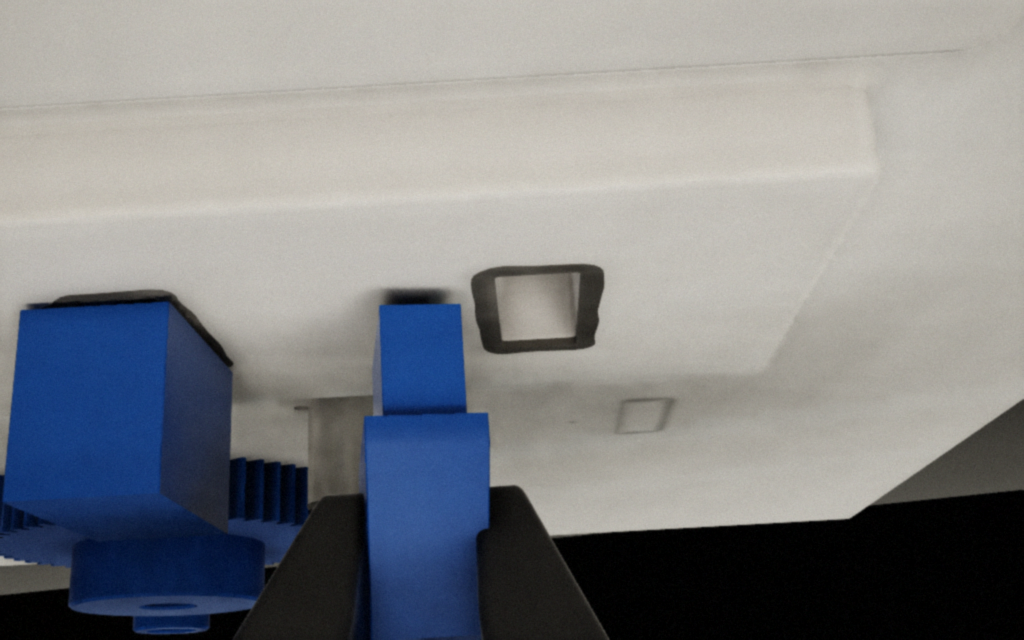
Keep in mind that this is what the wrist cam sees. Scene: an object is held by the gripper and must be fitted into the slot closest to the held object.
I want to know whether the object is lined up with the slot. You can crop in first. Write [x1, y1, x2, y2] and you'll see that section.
[130, 50, 720, 640]
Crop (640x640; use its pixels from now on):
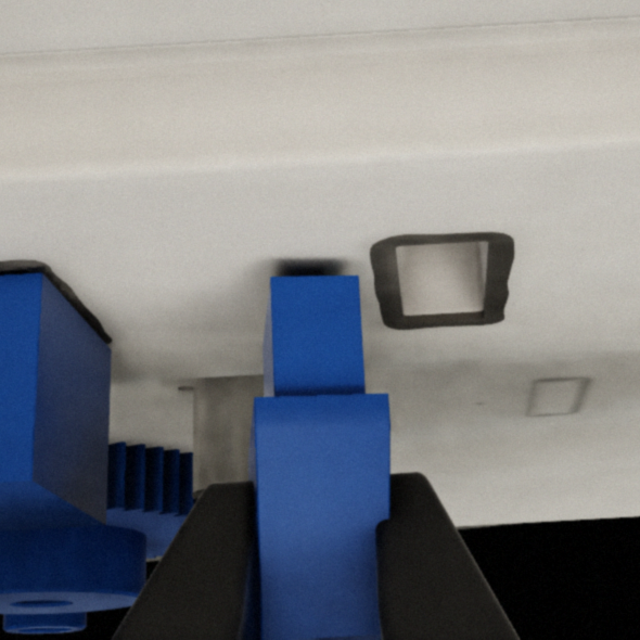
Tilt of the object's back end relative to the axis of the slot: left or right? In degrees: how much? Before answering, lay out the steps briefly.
Leading end at (307, 313)
20 mm back along its center line: (317, 556)
If it were straight, that would be at (312, 557)
The difference has a component of 4.5 px right
At about 12.84 px/mm, that's 4.5 / 12.84 = 0.4 mm
Its back end leans asin(0.4 / 20) = 1° that way, so its leading end points left
=> right, 1 degree
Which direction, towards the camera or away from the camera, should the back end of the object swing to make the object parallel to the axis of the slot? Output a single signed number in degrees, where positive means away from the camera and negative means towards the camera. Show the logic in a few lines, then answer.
If it were straight, the object would be seen about 71° from end-on
It's seen about 72° from end-on
Its back end leans 72 - 71 = 1° away from the camera, so its leading end points towards the camera
=> -1
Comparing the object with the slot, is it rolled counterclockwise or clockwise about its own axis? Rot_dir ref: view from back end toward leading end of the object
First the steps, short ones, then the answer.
Across its leading end, its midline runs from (266, 314) to (347, 313)
Matched to the slot, that would run from (266, 316) to (347, 311)
So it's rolled about 10° clockwise
=> clockwise
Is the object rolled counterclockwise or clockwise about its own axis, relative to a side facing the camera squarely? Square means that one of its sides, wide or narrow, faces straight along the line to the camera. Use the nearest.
clockwise
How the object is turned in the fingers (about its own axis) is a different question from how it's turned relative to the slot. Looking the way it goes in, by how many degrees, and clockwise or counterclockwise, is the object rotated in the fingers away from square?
It's rotated 9° clockwise away from square.
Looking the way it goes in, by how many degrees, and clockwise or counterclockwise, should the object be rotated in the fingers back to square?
It should be rotated 9° counterclockwise back to square.
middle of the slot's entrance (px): (443, 285)
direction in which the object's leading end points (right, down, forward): [-0.07, -0.94, 0.32]
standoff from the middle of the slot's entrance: 2.1 mm
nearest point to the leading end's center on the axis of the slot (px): (444, 309)
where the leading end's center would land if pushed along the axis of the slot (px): (306, 290)
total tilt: 1 degree
